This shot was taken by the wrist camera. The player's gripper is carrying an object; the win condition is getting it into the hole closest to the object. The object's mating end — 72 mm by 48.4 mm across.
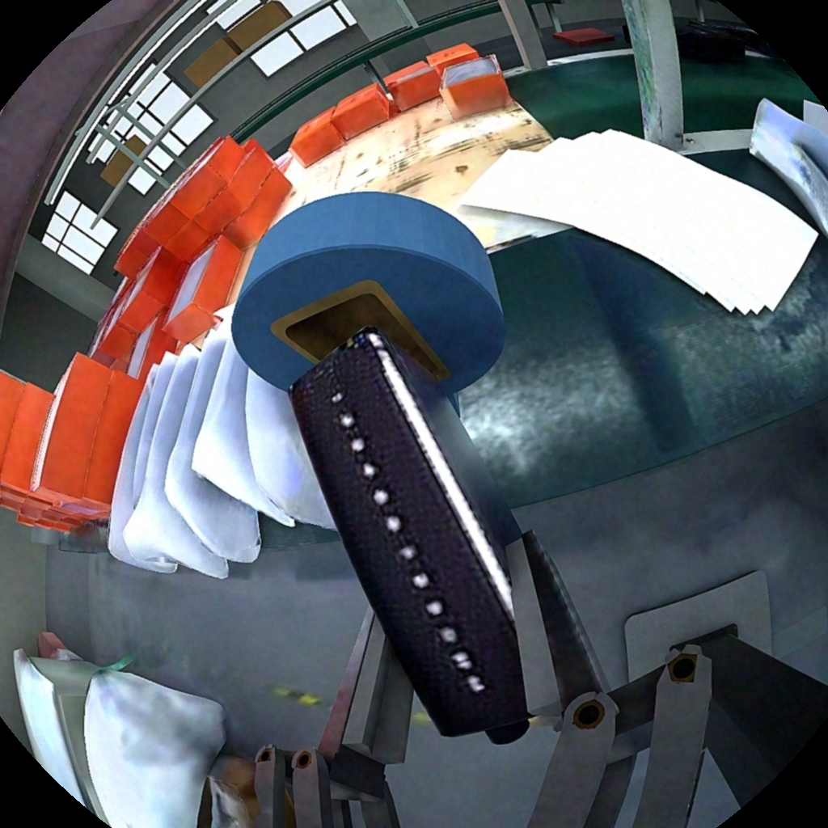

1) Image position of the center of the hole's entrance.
(367, 353)

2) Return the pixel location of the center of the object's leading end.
(367, 381)

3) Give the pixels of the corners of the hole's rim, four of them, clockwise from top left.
(278, 330), (371, 290), (442, 373), (365, 394)

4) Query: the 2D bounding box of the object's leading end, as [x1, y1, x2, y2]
[281, 320, 434, 421]

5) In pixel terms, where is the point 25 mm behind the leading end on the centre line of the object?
(388, 425)

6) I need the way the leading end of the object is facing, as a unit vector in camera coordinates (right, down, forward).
[-0.43, -0.82, 0.38]

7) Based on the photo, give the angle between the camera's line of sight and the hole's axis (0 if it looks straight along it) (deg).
57

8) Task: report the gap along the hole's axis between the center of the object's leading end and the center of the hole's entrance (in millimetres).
14.0

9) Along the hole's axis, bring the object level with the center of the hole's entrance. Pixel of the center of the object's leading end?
(368, 356)

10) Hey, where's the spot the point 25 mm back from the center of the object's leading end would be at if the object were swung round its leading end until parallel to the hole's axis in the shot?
(366, 430)

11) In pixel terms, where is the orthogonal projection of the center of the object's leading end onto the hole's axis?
(366, 378)

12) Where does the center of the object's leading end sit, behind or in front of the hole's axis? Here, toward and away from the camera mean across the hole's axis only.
behind

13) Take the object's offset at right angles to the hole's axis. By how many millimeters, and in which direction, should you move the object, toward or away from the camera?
3.0 mm toward the camera

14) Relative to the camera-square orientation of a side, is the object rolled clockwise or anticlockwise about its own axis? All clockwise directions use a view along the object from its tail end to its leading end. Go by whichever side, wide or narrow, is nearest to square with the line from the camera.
anticlockwise

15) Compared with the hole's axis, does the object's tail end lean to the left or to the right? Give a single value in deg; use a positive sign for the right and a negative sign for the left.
23

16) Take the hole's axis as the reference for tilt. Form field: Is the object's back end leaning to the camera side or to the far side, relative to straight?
The back end leans 4° to the camera side.

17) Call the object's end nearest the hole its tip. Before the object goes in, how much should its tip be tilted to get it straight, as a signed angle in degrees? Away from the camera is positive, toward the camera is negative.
-4°
